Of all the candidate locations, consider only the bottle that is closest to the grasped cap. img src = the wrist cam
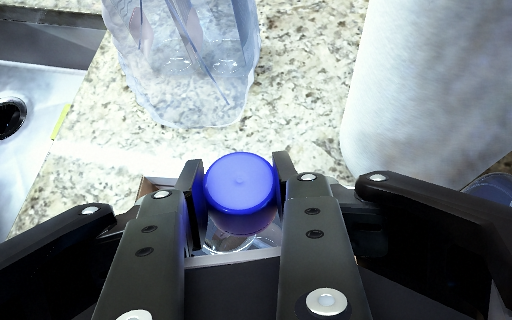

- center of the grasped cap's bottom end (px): (243, 206)
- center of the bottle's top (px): (216, 214)
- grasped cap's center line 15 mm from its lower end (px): (241, 188)
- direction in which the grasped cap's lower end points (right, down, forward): [0.03, 0.57, 0.82]
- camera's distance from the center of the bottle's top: 15.8 cm
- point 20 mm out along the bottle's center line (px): (205, 201)
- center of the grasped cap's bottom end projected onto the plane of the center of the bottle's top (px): (245, 209)
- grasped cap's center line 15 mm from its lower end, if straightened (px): (237, 195)

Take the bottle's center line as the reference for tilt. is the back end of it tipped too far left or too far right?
right

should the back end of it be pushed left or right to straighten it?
left

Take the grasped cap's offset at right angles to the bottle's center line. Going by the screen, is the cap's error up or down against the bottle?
The error is up on the screen.

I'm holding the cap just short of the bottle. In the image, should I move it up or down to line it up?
down

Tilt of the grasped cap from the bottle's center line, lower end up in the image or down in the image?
down

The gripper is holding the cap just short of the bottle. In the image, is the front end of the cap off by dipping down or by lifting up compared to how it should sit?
down
